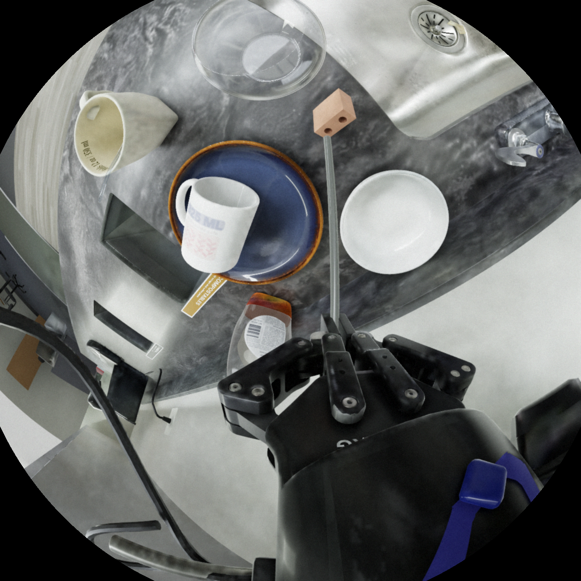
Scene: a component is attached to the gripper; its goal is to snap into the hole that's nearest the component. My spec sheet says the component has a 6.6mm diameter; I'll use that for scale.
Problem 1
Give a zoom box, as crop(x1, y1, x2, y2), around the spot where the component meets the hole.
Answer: crop(280, 100, 380, 200)
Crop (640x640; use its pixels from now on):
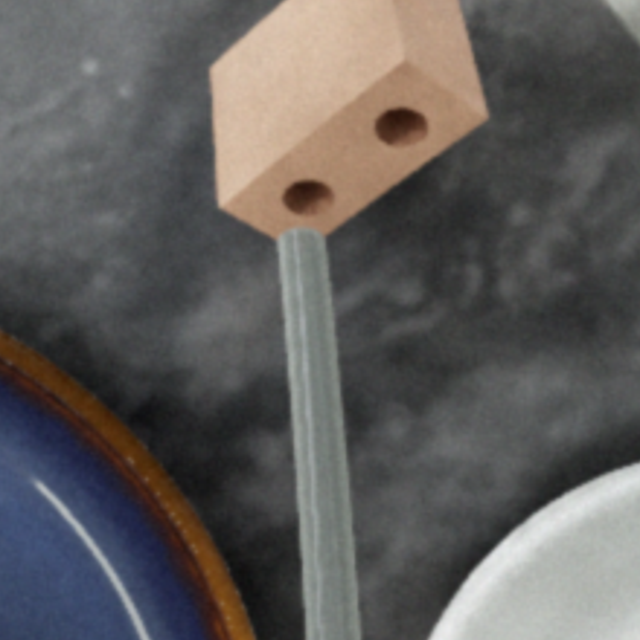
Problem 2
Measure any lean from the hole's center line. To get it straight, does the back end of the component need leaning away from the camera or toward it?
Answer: Toward the camera
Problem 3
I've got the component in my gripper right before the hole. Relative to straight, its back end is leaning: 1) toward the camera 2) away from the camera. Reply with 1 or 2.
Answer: 2
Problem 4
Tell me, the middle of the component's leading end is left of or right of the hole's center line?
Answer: Left
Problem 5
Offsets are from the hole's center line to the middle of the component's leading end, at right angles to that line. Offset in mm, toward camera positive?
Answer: -5.9 mm
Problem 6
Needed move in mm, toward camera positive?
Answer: 5.9 mm
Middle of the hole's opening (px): [308, 198]
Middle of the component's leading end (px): [301, 241]
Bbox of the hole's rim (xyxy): [282, 180, 334, 216]
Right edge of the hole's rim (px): [334, 197]
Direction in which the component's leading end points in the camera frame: [0.00, -1.00, 0.02]
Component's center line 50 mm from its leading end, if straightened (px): [322, 508]
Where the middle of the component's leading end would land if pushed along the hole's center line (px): [300, 227]
